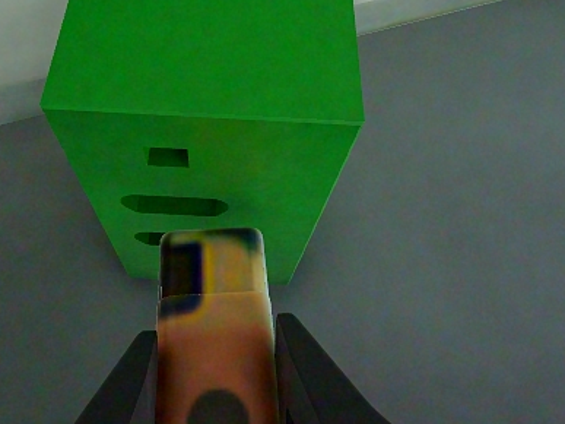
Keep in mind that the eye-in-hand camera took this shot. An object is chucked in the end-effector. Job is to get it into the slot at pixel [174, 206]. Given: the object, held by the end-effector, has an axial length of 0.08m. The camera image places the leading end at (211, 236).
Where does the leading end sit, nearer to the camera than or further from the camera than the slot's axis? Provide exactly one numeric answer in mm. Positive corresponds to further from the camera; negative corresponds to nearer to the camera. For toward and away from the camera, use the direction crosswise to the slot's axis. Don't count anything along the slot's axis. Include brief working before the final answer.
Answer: Leading end at (211, 236), slot at (174, 206)
Gap along the axis ≈ 7.2 mm
Pushed straight in, it lands at (213, 205)
Its miss has a component of 3.7 px nearer to the camera
Scale that way ≈ 1.54 px/mm
Offset = 3.7 / 1.54 = 2.4 mm
Final answer: -2.4
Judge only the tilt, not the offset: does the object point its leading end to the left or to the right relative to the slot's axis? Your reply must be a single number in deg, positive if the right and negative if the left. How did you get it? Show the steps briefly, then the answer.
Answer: Leading end at (211, 236)
30 mm back along its center line: (216, 389)
If it were straight, that would be at (200, 394)
The difference has a component of 14.1 px to the right
At about 5.37 px/mm, that's 14.1 / 5.37 = 2.6 mm
Its rear end leans asin(2.6 / 30) = 5° that way, so its leading end points to the left
Final answer: -5
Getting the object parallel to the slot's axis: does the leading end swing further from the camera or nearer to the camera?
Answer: nearer
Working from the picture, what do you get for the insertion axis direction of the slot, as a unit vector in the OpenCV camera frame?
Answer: [0.04, -0.83, 0.55]
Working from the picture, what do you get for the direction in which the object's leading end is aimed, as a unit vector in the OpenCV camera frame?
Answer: [-0.07, -0.72, 0.69]
